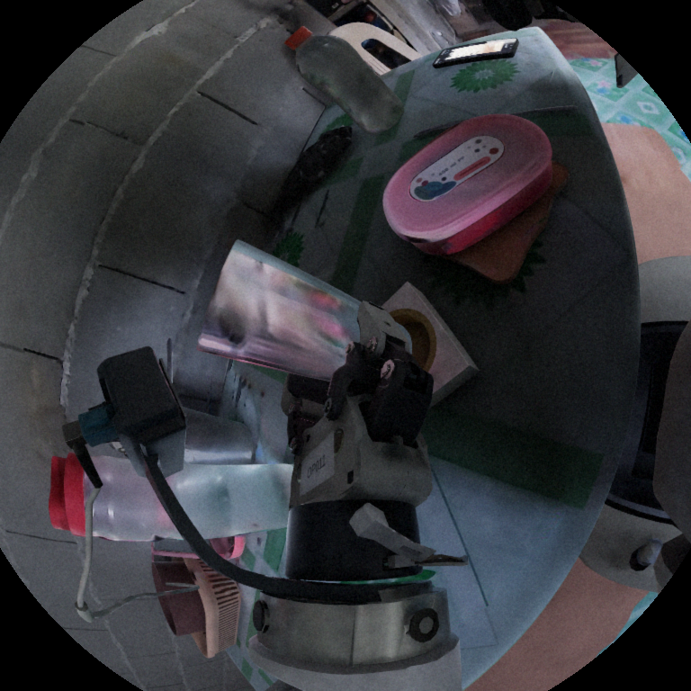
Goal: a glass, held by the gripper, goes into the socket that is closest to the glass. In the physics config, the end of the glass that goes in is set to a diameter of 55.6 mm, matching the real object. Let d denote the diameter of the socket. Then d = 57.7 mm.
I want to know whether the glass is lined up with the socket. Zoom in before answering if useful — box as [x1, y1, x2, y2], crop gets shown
[150, 120, 540, 510]
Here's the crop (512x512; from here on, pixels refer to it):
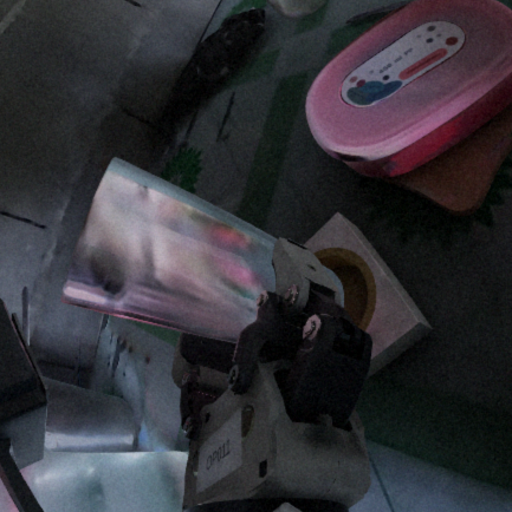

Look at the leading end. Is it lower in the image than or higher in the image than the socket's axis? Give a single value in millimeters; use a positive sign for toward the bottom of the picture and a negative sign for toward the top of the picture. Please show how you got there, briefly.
Leading end at (314, 312), socket at (325, 300)
Gap along the axis ≈ 12.2 mm
Pushed straight in, it lands at (325, 315)
Its miss has a component of 14.8 px toward the bottom of the picture
Scale that way ≈ 1.62 px/mm
Offset = 14.8 / 1.62 = 9.1 mm
=> 9.1

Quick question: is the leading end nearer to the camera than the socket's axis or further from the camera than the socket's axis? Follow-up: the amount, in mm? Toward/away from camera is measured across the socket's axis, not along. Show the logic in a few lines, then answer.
Leading end at (314, 312), socket at (325, 300)
Gap along the axis ≈ 12.2 mm
Pushed straight in, it lands at (325, 315)
Its miss has a component of 5.1 px nearer to the camera
Scale that way ≈ 1.34 px/mm
Offset = 5.1 / 1.34 = 3.8 mm
=> Nearer, 3.8 mm

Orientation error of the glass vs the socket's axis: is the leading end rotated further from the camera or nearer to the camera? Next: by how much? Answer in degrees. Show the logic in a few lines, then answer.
If it were straight, the glass would be seen about 36° from end-on
It's seen about 53° from end-on
Its back end leans 53 - 36 = 17° further from the camera, so its leading end points nearer to the camera
=> Nearer, 17 deg

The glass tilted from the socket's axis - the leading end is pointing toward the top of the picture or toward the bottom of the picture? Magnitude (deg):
Down, 1 deg

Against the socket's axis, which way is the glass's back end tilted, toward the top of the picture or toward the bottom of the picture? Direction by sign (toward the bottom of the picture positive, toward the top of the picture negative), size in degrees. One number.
-1

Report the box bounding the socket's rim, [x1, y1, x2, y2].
[288, 255, 367, 346]

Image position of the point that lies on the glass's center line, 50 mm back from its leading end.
(241, 285)

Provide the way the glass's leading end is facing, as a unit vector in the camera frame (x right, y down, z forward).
[0.84, 0.30, 0.46]

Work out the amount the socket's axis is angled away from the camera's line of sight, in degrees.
35 deg
